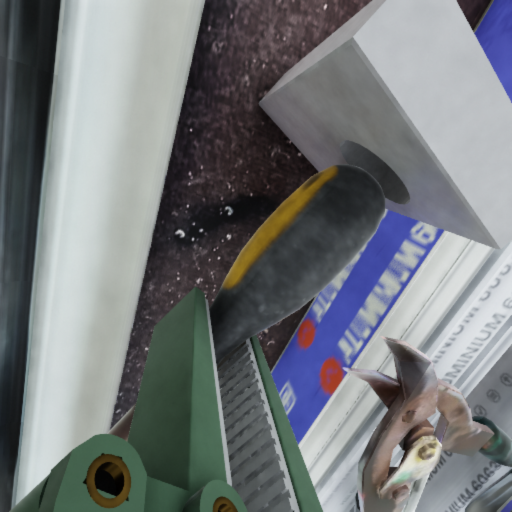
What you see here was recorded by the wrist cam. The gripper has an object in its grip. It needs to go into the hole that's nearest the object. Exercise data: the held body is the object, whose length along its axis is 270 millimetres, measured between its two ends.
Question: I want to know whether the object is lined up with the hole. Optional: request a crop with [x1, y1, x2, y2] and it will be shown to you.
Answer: [140, 90, 410, 360]
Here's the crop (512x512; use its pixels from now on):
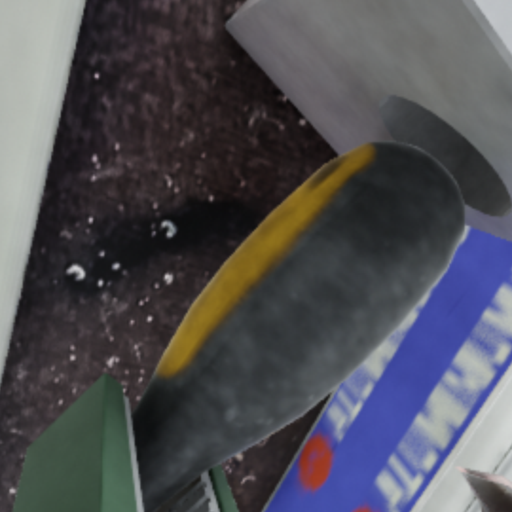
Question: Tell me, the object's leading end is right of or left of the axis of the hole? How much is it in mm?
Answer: 0.0 mm
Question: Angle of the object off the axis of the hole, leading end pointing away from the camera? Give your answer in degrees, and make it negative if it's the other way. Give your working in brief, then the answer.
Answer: If it were straight, the object would be seen about 75° from end-on
It's seen about 70° from end-on
Its back end leans 75 - 70 = 5° towards the camera, so its leading end points away from the camera
Answer: 5
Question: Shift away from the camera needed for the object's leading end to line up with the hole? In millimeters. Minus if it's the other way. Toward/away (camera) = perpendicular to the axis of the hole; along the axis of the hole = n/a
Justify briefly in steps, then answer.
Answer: Leading end at [432, 166], hole at [441, 158]
Gap along the axis ≈ 0.7 mm
Pushed straight in, it lands at [435, 164]
Its miss has a component of 8.7 px away from the camera
Scale that way ≈ 1.6 px/mm
Offset = 8.7 / 1.6 = 5.4 mm
Answer: -5.4
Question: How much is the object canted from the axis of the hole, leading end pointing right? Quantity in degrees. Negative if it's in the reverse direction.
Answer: -1
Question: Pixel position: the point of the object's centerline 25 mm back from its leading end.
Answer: [340, 263]
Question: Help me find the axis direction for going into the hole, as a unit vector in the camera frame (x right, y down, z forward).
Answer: [0.69, -0.71, -0.14]
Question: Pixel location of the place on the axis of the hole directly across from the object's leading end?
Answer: [438, 161]
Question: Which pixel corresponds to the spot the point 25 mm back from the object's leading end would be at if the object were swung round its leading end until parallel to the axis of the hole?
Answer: [337, 262]
